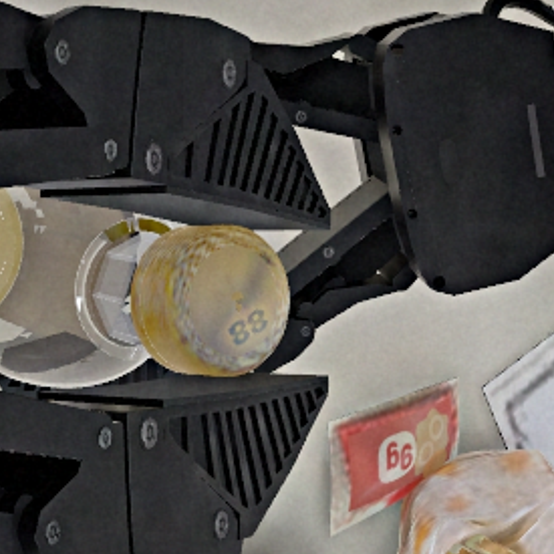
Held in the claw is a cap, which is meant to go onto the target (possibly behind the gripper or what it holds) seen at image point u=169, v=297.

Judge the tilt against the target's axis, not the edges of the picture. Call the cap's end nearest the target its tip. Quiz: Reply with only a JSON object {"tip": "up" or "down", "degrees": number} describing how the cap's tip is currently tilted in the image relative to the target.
{"tip": "down", "degrees": 5}

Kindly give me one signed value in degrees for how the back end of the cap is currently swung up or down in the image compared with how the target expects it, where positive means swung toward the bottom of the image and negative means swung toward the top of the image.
-5°

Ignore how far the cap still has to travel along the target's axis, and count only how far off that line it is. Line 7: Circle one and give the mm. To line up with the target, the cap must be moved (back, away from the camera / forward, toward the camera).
Forward, toward the camera, 2.3 mm

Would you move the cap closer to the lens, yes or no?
Yes

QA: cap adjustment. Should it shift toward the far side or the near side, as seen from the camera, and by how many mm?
Near side, 2.3 mm
